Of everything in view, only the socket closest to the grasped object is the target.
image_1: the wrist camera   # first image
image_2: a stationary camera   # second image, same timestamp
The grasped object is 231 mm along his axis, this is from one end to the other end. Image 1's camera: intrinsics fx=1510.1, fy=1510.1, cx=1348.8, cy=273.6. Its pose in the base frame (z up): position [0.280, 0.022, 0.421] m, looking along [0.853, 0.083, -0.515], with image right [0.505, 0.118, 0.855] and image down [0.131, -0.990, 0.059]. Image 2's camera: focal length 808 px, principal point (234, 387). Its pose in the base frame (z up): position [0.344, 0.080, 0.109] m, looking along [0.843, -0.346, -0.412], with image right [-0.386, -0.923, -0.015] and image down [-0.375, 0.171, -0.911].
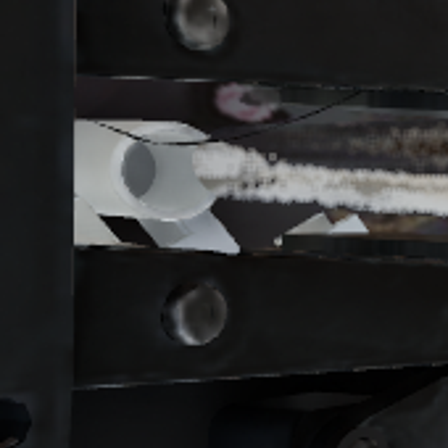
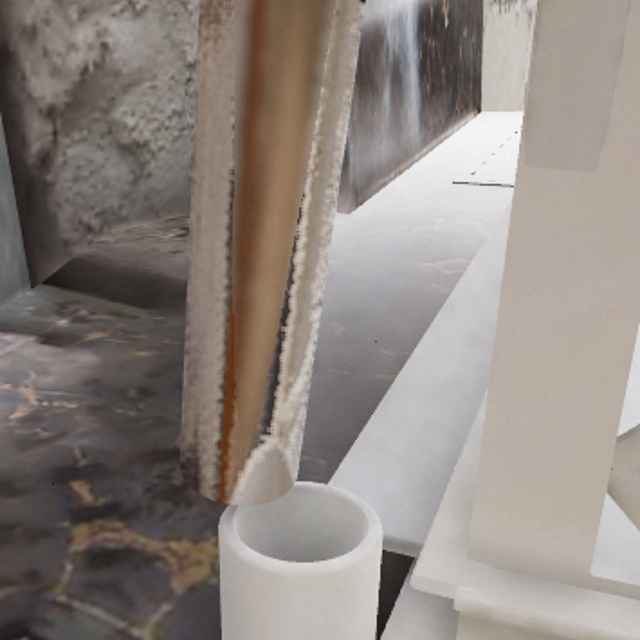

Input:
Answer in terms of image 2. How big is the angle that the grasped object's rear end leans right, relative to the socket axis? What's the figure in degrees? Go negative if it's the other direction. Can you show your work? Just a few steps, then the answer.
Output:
Leading end at (238, 466)
30 mm back along its center line: (258, 256)
If it were straight, that would be at (235, 242)
The difference has a component of 23.9 px right
At about 8.74 px/mm, that's 23.9 / 8.74 = 2.7 mm
Its rear end leans asin(2.7 / 30) = 5° that way, so its leading end points left
Answer: 5

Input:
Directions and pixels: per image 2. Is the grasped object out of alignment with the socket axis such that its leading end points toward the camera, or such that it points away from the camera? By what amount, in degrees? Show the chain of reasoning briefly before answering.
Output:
If it were straight, the grasped object would be seen about 60° from end-on
It's seen about 52° from end-on
Its rear end leans 60 - 52 = 8° toward the camera, so its leading end points away from the camera
Answer: Away, 8°

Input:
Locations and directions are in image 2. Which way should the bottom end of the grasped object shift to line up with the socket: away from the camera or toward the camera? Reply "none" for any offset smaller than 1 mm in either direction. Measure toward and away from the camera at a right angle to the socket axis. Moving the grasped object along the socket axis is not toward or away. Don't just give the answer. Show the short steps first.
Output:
Image 2: leading end at (238, 466), socket at (300, 521)
Image 1: leading end at (238, 163), socket at (169, 171)
Let g be the gap along the axis, d the offset away from image 2's camera, and s the offset to the right in image 2
s ≈ -7.9 mm
In image 2 it looks 6.8 mm out along the axis: 0.83 g + 0.55 d + 0.03 s = 6.8
In image 1 it looks 11.3 mm out along the axis: 0.36 g + 0.79 d - 0.5 s = 11.3
Solving: g = 3.3 mm, d = 7.8 mm
Answer: Toward

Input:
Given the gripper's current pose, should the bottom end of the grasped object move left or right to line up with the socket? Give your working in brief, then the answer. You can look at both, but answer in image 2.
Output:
Leading end at (238, 466), socket at (300, 521)
Gap along the axis ≈ 3.2 mm
Pushed straight in, it lands at (239, 487)
Its miss has a component of 61.4 px left
Scale that way ≈ 7.76 px/mm
Offset = 61.4 / 7.76 = 7.9 mm
Answer: Right
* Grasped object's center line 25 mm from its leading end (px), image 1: (272, 163)
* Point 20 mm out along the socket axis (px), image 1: (215, 173)
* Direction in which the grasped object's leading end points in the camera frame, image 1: [-0.75, -0.06, 0.65]
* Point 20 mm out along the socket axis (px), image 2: (303, 373)
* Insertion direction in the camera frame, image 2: [0.01, 0.91, 0.41]
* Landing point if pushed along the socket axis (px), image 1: (231, 162)
